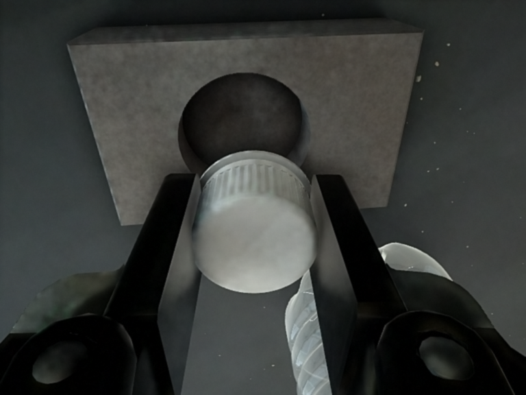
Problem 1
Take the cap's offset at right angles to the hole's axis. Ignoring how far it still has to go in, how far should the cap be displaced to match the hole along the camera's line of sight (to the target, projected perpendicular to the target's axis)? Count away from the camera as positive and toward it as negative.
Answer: -14.4 mm
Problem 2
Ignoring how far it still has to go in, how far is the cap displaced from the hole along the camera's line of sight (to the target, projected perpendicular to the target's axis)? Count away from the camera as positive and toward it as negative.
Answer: +14.4 mm
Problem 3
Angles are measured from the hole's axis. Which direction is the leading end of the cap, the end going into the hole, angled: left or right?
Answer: right
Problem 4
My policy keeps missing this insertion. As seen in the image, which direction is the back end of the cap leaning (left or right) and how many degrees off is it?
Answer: Left, 4 degrees
